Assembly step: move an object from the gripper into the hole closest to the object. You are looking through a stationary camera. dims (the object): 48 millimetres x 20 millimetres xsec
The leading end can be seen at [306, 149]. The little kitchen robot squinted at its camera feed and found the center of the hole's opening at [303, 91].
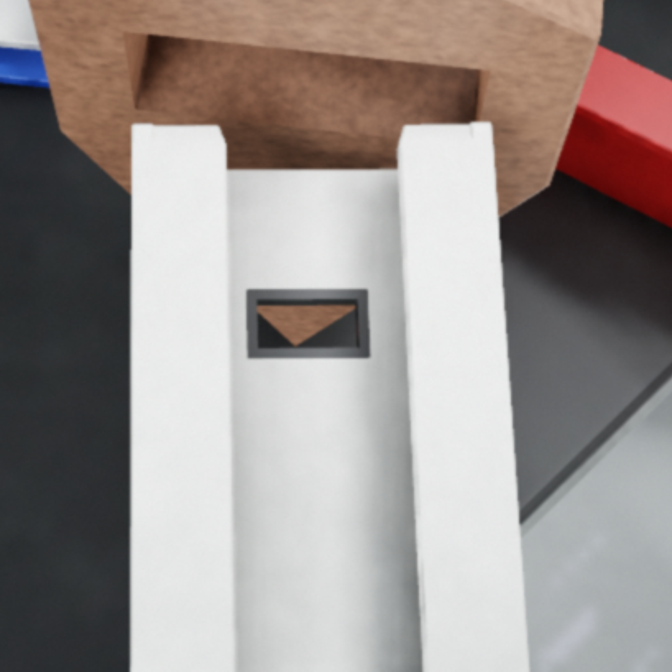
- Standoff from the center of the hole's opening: 9 mm
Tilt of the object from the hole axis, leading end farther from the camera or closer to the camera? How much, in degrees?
5.1° closer
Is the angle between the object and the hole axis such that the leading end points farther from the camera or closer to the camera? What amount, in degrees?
5.1° closer
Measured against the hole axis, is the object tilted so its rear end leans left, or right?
Right
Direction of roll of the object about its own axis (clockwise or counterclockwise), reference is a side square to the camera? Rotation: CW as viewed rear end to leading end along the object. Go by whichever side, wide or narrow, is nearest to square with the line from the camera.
Clockwise
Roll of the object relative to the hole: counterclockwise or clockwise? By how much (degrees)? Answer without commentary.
3.4° clockwise
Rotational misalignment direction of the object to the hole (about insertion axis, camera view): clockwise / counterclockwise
clockwise
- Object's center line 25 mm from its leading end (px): [312, 323]
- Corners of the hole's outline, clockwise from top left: [122, 31], [491, 70], [473, 146], [134, 109]
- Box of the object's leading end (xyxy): [131, 120, 491, 176]
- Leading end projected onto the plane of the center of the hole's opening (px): [314, 91]
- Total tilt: 10.3°
